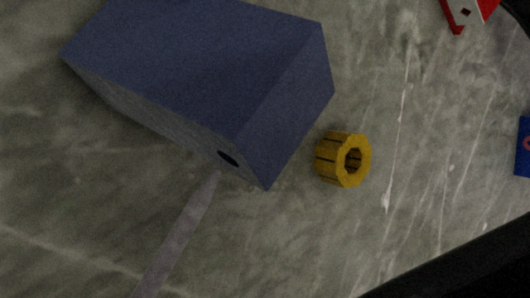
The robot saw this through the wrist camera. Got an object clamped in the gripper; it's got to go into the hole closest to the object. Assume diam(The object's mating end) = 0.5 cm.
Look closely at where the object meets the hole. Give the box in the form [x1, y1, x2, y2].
[90, 108, 280, 298]
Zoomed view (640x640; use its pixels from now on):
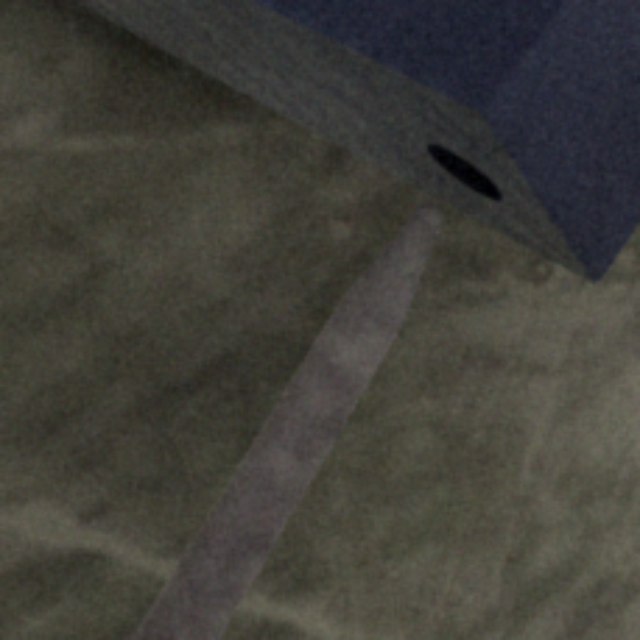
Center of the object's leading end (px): [435, 207]
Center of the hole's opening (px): [464, 172]
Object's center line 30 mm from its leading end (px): [234, 541]
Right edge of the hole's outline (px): [502, 199]
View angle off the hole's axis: 77.4°
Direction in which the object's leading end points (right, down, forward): [0.41, -0.75, 0.52]
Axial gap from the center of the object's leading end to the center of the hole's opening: 4.1 mm
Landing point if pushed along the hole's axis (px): [464, 166]

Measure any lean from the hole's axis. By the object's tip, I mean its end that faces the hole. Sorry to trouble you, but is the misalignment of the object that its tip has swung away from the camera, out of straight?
Yes

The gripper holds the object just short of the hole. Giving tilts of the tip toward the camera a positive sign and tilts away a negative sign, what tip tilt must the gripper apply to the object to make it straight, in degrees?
+14.9°

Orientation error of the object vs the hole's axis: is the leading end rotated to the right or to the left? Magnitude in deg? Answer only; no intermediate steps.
Left, 4.9°

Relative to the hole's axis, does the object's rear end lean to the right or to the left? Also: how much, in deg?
Right, 4.9°

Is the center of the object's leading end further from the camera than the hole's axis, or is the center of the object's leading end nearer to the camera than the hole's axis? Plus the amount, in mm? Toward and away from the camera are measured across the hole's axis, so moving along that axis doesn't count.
Nearer, 1.8 mm

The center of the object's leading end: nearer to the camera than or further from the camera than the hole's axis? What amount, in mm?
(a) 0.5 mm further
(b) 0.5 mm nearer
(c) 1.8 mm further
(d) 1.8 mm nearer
d
